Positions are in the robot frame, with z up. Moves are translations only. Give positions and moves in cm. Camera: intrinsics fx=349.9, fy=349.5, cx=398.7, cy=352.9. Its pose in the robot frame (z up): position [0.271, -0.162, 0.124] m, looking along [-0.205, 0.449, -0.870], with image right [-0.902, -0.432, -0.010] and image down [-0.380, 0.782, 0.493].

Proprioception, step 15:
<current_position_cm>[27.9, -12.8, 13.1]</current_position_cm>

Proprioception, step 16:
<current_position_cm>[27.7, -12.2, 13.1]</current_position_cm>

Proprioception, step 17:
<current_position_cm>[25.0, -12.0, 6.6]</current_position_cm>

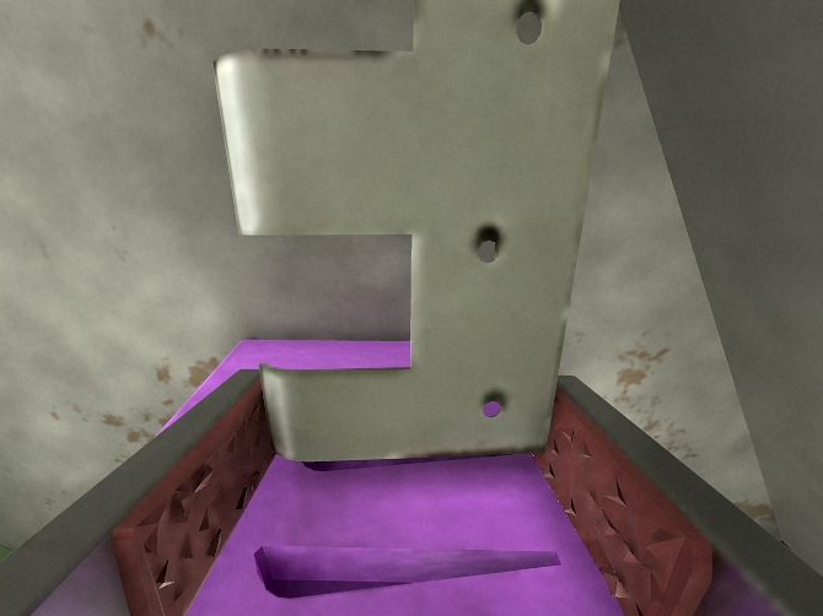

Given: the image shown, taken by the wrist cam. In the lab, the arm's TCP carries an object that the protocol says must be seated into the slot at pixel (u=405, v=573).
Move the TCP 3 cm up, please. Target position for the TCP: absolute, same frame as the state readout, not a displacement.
[25.0, -12.0, 9.6]

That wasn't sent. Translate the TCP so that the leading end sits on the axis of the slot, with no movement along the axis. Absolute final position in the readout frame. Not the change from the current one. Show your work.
Now at [25.0, -12.0, 6.6]
Move by [0.0, 0.0, 1.3]
x: 25.0 + 0.0 = 25.0
y: -12.0 + 0.0 = -12.0
z: 6.6 + 1.3 = 7.9
Final answer: [25.0, -12.0, 7.9]
